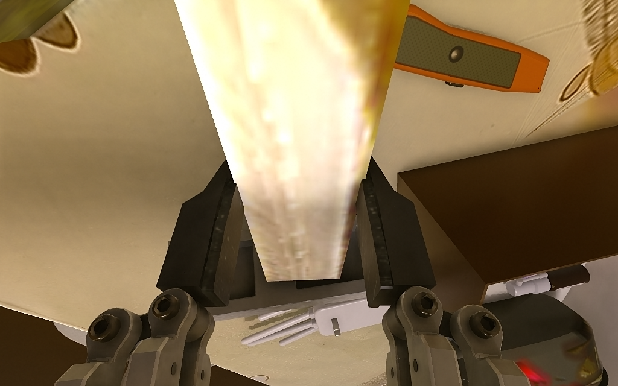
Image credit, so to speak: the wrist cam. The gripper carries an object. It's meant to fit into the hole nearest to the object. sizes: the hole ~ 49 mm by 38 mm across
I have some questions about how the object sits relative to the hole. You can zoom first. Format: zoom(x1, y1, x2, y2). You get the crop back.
zoom(150, 0, 500, 350)
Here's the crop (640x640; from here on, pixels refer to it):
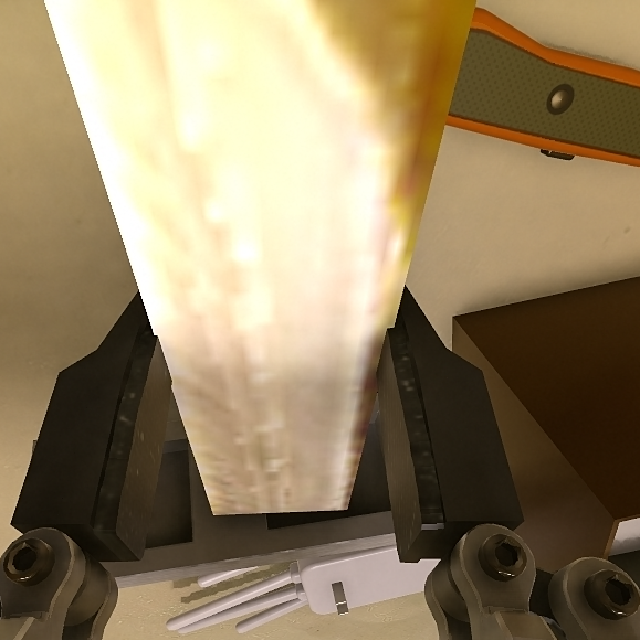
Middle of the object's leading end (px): (279, 465)
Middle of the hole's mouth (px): (326, 467)
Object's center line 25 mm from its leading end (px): (278, 432)
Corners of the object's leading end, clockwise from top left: (218, 425), (337, 421), (347, 509), (213, 515)
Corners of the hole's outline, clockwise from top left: (254, 428), (378, 410), (403, 508), (267, 529)
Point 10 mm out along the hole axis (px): (327, 458)
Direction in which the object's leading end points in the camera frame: [0.00, 0.61, 0.79]
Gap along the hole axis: 3.8 mm
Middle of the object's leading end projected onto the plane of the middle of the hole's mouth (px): (279, 468)
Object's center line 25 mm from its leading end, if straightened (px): (277, 442)
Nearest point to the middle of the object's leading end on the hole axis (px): (326, 463)
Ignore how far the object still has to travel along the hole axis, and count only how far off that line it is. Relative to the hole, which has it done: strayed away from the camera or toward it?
toward
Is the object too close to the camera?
Yes.
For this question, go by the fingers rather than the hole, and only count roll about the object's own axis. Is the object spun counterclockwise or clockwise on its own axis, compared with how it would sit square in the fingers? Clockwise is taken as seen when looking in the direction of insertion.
Counterclockwise
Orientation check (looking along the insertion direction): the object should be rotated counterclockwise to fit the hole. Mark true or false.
True
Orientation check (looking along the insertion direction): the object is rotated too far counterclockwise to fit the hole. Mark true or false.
False
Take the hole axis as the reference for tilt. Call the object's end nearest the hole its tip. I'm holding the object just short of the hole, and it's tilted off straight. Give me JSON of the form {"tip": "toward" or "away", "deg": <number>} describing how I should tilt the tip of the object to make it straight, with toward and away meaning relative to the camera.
{"tip": "away", "deg": 8.0}
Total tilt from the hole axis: 8.0°
